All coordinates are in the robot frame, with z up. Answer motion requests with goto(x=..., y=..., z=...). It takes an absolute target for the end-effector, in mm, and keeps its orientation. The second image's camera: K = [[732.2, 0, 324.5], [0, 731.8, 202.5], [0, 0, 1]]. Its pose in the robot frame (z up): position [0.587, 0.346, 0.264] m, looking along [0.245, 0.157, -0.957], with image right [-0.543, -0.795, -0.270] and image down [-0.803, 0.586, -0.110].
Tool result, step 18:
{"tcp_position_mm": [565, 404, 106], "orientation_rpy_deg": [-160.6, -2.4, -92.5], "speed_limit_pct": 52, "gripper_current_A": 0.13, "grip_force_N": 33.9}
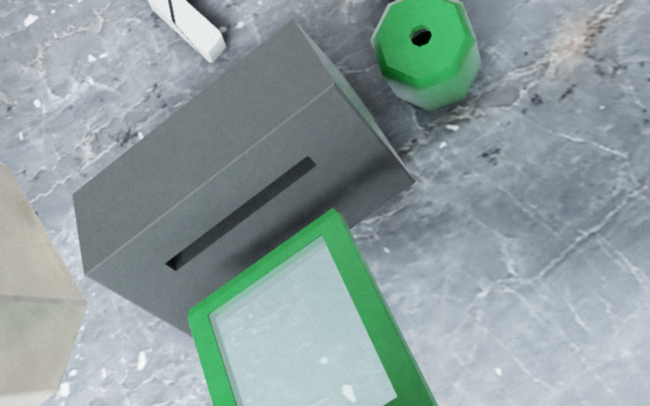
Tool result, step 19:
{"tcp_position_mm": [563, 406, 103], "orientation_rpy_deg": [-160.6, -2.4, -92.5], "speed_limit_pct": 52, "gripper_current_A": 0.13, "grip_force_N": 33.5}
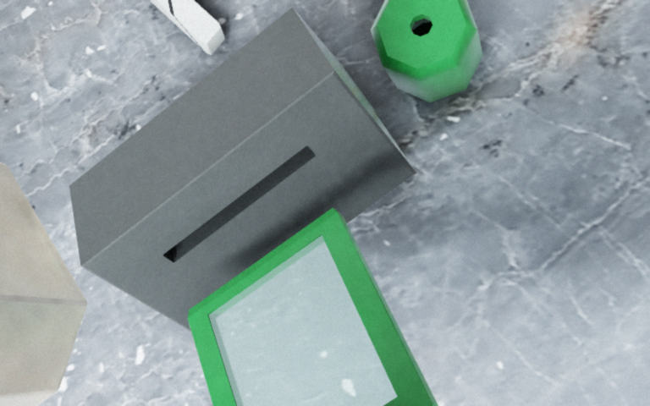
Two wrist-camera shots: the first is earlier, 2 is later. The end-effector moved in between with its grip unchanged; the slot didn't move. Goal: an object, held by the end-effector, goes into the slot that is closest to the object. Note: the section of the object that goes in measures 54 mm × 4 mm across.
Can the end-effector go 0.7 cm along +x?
goto(x=570, y=406, z=103)
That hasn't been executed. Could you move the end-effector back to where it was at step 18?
goto(x=565, y=404, z=106)
